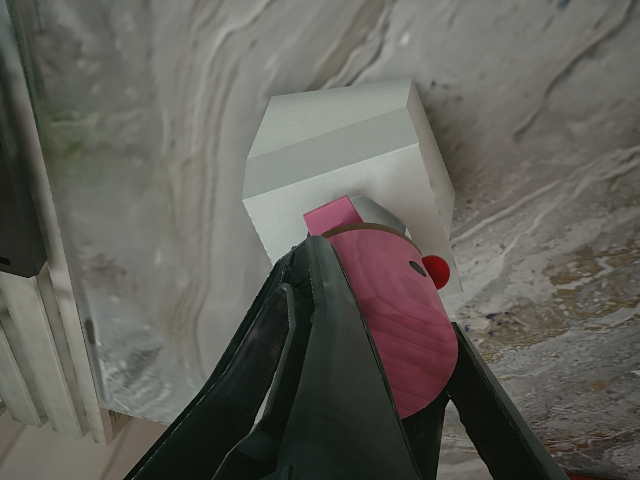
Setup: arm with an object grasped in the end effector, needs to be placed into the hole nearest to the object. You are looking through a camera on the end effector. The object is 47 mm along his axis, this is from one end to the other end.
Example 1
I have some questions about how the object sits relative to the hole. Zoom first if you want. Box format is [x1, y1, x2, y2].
[190, 130, 470, 410]
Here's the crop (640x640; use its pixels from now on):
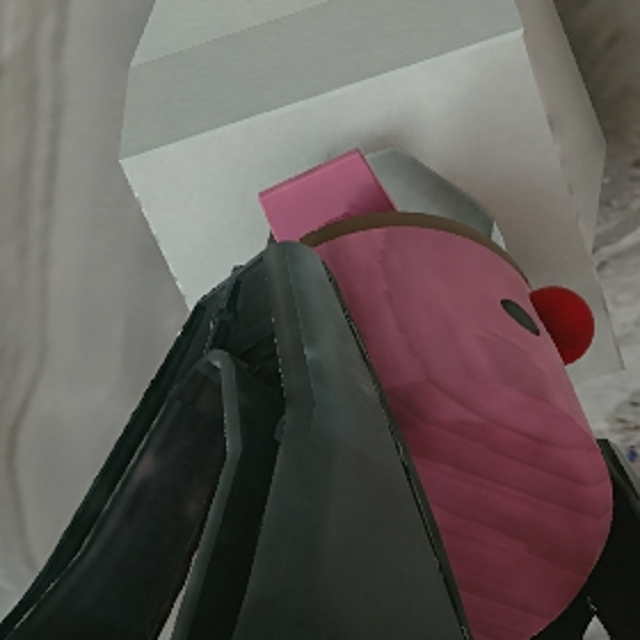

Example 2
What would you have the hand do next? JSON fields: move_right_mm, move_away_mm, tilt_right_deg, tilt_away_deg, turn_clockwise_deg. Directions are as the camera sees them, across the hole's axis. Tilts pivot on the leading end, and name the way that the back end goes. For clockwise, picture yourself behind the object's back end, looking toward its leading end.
{"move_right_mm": 2.4, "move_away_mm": 6.6, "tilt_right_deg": -4, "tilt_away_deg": 1, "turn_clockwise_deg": 0}

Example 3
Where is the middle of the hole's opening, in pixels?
[383, 277]

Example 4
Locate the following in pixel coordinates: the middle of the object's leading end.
[361, 266]

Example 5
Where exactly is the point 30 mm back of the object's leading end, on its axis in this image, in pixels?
[404, 431]

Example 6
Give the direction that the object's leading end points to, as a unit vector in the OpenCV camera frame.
[-0.10, -0.52, 0.85]

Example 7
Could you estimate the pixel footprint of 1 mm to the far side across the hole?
7.0

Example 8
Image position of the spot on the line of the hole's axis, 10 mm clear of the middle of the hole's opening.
[391, 326]

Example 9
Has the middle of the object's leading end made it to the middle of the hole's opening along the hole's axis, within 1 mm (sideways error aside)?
No

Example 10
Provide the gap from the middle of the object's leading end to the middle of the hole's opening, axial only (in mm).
7.0 mm

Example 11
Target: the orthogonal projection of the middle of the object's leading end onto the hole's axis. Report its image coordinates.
[388, 311]

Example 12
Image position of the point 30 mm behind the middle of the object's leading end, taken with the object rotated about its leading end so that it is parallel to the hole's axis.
[383, 437]

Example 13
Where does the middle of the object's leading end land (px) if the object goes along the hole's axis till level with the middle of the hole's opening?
[356, 233]
